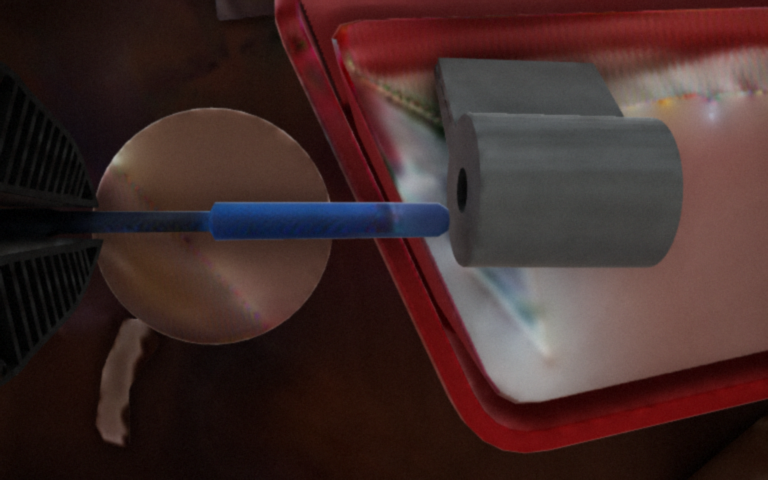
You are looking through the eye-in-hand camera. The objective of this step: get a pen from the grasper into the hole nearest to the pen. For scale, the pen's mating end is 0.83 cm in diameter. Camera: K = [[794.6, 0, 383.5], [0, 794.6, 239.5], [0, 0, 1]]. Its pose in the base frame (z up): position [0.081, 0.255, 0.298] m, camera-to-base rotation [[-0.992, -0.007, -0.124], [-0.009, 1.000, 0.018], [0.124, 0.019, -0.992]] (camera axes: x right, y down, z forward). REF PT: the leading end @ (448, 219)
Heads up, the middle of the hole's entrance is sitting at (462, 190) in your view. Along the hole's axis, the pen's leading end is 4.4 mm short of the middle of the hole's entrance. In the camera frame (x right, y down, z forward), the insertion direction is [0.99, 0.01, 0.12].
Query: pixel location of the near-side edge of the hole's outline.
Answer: (467, 189)
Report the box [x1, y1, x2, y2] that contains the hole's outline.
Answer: [457, 167, 467, 212]
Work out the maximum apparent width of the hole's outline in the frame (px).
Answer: 45
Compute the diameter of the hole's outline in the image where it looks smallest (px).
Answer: 10
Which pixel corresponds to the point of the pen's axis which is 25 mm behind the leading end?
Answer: (339, 220)
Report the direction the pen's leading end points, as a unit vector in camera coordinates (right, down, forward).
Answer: [1.00, -0.01, 0.04]
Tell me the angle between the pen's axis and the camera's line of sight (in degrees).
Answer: 83
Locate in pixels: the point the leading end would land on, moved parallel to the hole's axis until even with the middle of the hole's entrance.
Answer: (466, 220)
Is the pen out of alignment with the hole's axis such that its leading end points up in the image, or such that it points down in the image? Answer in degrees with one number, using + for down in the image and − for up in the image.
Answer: -1
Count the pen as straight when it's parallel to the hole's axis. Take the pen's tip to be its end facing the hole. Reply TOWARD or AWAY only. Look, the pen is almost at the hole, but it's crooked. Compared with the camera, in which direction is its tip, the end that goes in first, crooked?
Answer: TOWARD
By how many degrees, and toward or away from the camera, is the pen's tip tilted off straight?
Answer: 5 degrees, toward the camera.
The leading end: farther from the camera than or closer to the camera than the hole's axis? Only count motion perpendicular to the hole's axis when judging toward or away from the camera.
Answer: closer
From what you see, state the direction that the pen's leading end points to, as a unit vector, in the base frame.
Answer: [-1.00, -0.02, 0.08]
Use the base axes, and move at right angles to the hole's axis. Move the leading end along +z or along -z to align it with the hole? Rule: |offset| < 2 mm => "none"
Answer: -z
